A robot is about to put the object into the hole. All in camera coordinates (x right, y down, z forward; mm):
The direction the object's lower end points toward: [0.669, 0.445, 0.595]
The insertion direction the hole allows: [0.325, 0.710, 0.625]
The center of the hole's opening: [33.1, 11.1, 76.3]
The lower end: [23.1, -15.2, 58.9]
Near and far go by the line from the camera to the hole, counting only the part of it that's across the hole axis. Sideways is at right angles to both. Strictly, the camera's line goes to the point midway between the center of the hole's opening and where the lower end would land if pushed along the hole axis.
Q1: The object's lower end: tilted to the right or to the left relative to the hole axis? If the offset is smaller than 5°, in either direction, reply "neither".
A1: right
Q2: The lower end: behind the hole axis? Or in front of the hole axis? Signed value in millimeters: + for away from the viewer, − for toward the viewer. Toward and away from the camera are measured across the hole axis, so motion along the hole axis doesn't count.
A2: 4
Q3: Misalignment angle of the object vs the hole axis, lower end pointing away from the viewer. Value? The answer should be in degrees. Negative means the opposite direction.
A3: 15
